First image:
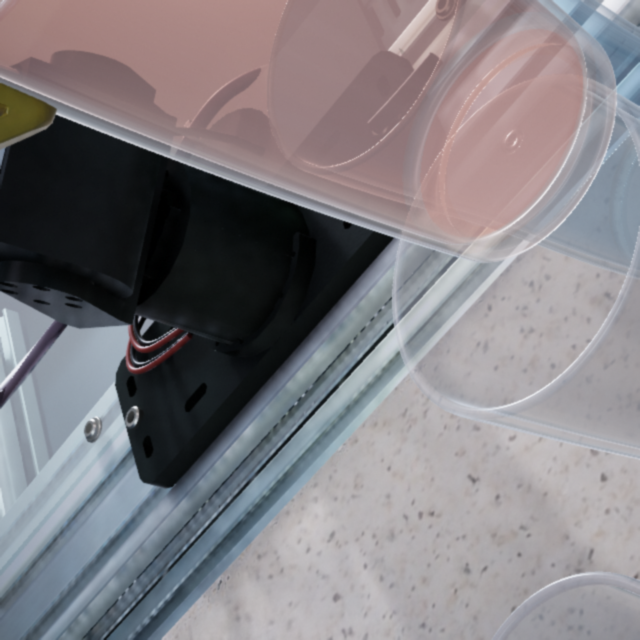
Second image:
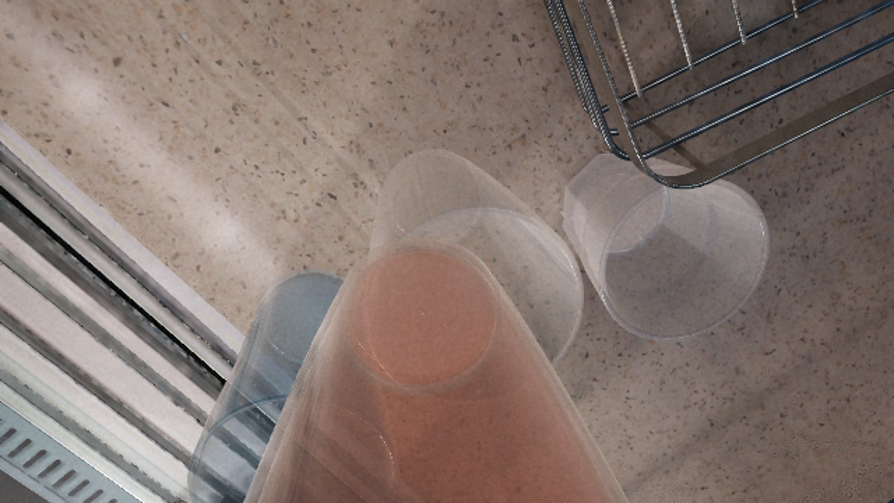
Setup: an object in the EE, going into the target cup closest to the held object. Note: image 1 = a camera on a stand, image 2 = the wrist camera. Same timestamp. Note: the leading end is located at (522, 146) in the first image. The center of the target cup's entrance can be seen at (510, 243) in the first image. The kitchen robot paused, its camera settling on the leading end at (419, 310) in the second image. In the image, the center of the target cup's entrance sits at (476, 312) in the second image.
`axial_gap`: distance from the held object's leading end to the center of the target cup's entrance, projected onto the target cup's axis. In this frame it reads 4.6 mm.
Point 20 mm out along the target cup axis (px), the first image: (447, 216)
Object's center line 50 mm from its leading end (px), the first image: (362, 54)
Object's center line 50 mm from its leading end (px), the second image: (424, 391)
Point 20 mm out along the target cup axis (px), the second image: (486, 340)
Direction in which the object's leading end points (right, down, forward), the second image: [-0.07, -0.38, 0.92]
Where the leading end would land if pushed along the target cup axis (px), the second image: (418, 305)
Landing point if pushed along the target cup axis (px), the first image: (536, 152)

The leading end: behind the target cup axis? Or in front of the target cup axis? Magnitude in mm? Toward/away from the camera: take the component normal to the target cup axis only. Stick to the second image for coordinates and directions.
In front, 10.1 mm

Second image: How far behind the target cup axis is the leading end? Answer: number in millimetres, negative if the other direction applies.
-10.1

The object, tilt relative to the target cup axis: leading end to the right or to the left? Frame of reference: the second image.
Right

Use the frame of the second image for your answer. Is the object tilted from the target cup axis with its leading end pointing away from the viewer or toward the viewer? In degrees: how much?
Away, 1°

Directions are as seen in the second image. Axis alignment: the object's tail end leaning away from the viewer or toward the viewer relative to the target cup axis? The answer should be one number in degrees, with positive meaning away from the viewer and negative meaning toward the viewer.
-1
